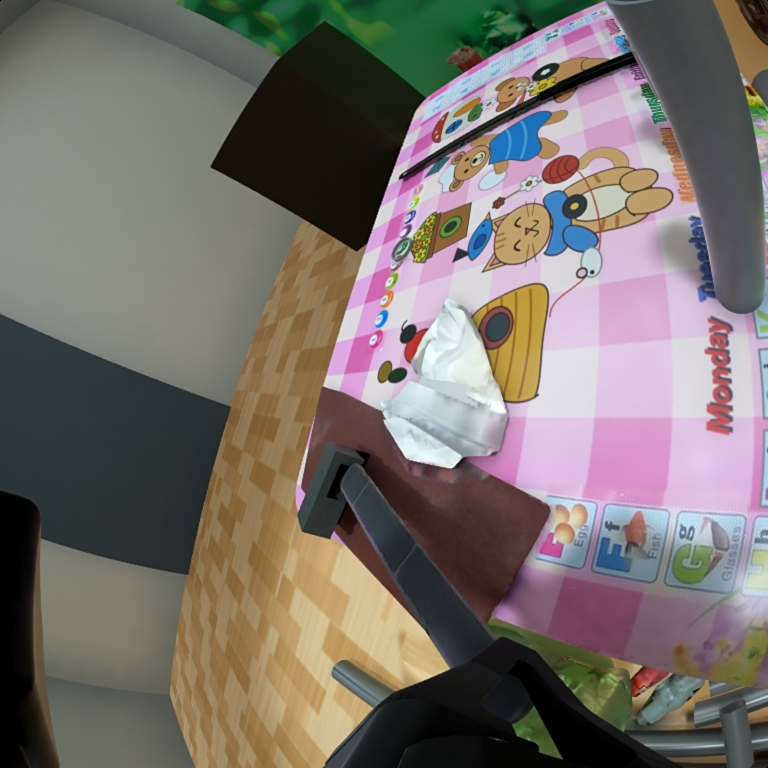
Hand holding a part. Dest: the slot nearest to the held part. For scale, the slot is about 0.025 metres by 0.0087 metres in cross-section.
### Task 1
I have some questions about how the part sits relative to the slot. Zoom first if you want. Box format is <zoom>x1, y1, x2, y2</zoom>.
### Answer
<zoom>290, 420, 400, 530</zoom>
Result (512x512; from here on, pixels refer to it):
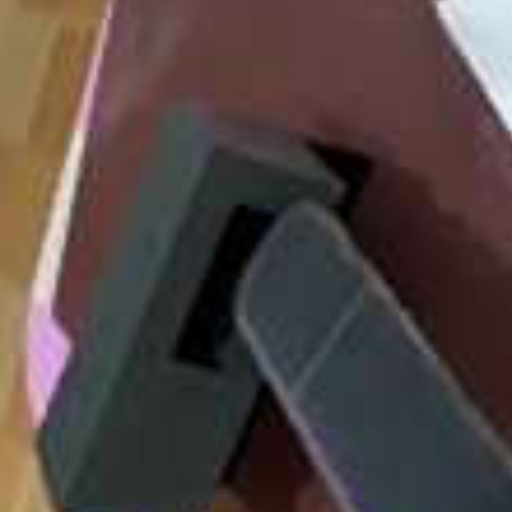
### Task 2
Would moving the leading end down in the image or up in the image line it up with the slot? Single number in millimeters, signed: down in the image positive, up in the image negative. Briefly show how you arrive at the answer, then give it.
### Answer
Leading end at (271, 244), slot at (230, 290)
Gap along the axis ≈ 0.9 mm
Pushed straight in, it lands at (269, 242)
Its miss has a component of 43.5 px up in the image
Scale that way ≈ 6.59 px/mm
Offset = 43.5 / 6.59 = 6.6 mm
Answer: +6.6
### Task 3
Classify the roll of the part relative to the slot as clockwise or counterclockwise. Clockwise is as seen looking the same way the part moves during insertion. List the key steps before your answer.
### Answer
Across its leading end, its midline runs from (246, 280) to (296, 208)
Matched to the slot, that would run from (253, 283) to (289, 205)
So it's rolled about 10° clockwise
Answer: clockwise
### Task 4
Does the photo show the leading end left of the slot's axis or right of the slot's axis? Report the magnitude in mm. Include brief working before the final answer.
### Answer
Leading end at (271, 244), slot at (230, 290)
Gap along the axis ≈ 0.9 mm
Pushed straight in, it lands at (269, 242)
Its miss has a component of 40.4 px right
Scale that way ≈ 6.98 px/mm
Offset = 40.4 / 6.98 = 5.8 mm
Answer: 5.8 mm right
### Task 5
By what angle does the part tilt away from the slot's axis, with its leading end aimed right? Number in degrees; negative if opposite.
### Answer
-1
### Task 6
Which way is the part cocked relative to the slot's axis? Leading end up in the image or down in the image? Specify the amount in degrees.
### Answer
5 deg up
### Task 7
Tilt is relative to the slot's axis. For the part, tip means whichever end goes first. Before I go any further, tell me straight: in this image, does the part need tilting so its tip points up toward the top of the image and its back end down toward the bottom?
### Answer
No
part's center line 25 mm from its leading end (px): (322, 325)
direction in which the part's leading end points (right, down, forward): [-0.34, -0.20, 0.92]
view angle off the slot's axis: 25 deg
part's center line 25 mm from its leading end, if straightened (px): (318, 310)
